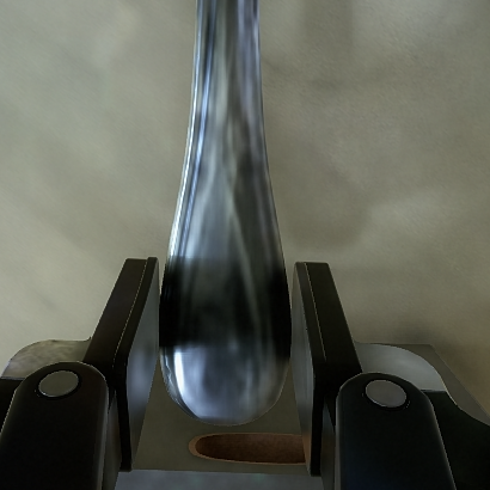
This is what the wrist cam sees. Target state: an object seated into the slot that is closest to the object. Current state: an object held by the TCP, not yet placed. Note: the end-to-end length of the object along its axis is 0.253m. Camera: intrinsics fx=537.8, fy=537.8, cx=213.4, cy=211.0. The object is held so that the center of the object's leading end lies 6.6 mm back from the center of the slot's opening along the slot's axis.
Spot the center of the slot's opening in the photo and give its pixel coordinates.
(267, 447)
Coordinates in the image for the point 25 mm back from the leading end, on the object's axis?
(224, 312)
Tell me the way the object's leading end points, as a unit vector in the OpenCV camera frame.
[-0.01, 0.99, 0.13]
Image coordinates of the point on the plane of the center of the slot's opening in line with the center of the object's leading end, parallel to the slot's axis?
(222, 451)
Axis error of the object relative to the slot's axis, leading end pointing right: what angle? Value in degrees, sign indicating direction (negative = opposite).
-1
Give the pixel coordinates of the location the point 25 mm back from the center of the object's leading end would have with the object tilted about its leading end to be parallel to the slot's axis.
(223, 314)
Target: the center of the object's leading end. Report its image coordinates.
(222, 424)
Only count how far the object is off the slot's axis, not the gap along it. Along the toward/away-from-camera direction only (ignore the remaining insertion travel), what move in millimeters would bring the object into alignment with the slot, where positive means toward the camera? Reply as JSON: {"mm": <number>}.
{"mm": -2.0}
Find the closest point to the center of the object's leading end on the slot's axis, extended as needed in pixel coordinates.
(267, 420)
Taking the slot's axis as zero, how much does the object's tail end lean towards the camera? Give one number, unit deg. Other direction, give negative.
-3
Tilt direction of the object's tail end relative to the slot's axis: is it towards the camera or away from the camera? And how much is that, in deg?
3 degrees away
